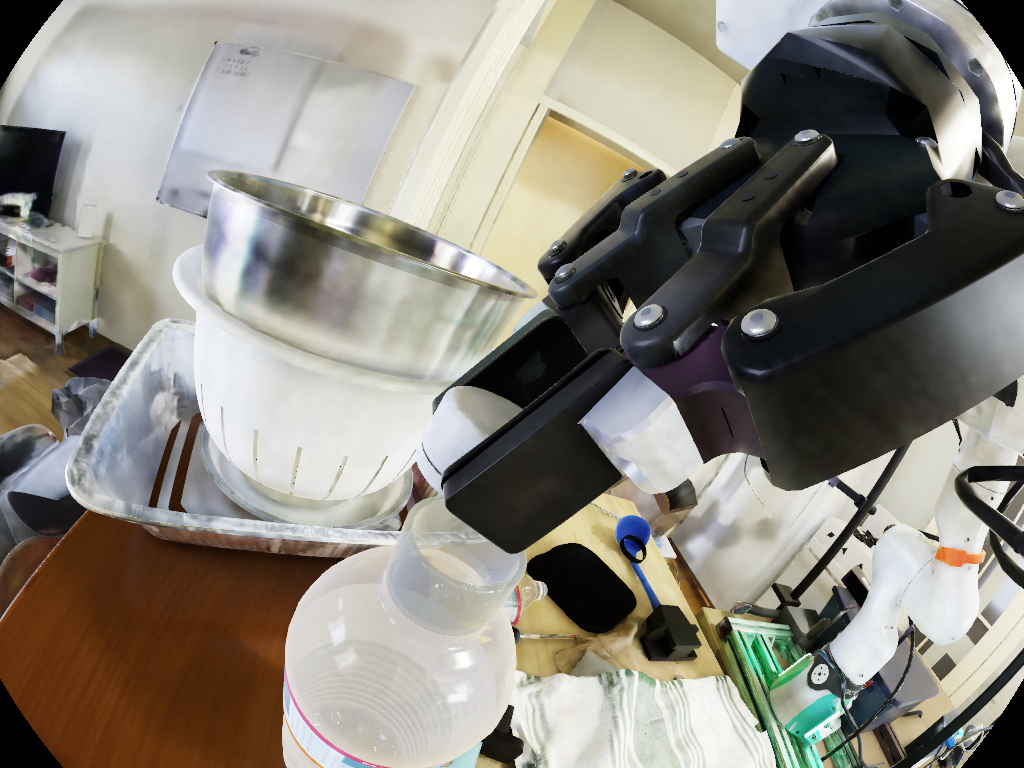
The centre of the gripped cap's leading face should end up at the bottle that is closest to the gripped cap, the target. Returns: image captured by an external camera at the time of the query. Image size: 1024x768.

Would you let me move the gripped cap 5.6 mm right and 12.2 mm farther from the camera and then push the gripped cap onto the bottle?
No. That move goes the wrong way. Swing the gripped cap's tail end 4° left and 3° closer to the camera, pivoting on its lower end. Shift the gripped cap 5.6 mm right and 12.2 mm closer to the camera. Then slide it straight on.
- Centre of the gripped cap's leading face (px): (470, 475)
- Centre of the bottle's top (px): (468, 539)
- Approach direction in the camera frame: [-0.42, 0.86, 0.31]
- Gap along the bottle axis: 5.9 mm
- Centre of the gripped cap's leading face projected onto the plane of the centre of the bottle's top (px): (460, 495)
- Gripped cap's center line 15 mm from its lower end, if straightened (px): (498, 418)
